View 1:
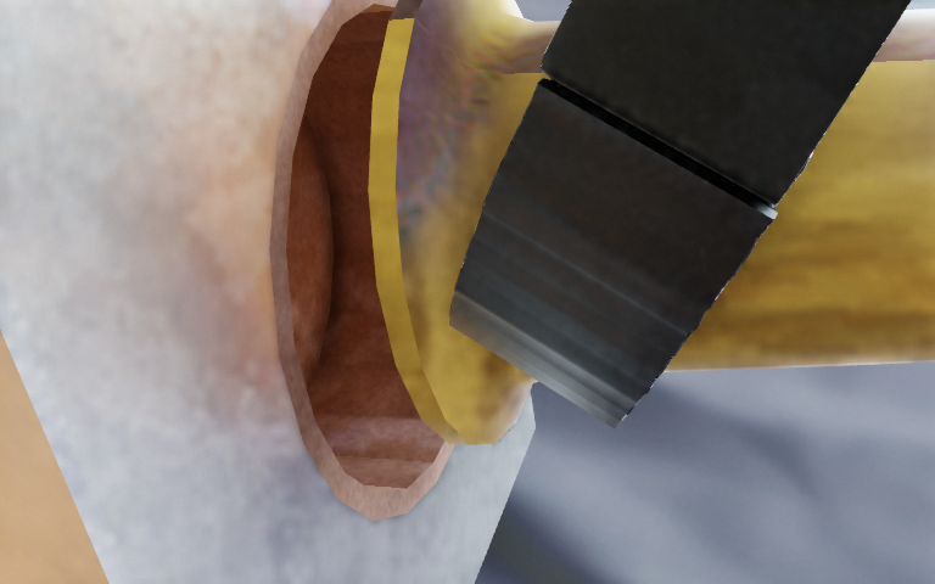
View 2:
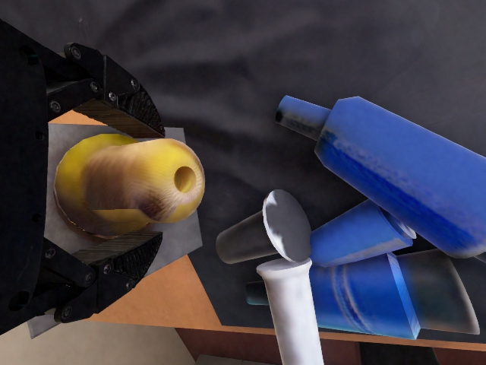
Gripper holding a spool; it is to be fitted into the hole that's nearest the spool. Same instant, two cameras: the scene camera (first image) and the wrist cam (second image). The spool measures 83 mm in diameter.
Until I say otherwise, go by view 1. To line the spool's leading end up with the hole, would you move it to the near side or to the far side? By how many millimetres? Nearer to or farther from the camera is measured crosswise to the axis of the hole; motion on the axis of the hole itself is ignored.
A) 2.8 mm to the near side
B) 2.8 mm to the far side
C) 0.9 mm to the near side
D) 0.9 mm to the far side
A

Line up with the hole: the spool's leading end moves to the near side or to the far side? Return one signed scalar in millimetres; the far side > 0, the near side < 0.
-2.8

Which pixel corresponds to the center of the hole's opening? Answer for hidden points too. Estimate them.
(406, 251)

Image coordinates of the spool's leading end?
(470, 204)

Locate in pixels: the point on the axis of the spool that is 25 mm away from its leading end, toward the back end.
(611, 199)

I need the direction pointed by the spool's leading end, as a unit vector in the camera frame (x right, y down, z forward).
[-0.94, 0.01, 0.34]

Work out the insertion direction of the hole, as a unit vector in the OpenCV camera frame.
[-0.94, -0.01, 0.33]

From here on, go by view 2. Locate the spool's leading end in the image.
(118, 184)

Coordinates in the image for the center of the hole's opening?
(121, 190)

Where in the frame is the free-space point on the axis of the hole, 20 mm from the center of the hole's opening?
(132, 190)

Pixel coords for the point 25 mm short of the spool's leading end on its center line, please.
(132, 183)

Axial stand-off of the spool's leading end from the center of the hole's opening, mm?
11.3 mm

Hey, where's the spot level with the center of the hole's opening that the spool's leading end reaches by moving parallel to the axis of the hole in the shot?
(112, 185)

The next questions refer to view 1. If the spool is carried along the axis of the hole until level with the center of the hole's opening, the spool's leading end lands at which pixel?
(411, 205)

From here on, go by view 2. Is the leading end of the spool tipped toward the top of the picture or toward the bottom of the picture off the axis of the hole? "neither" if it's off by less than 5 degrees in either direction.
neither
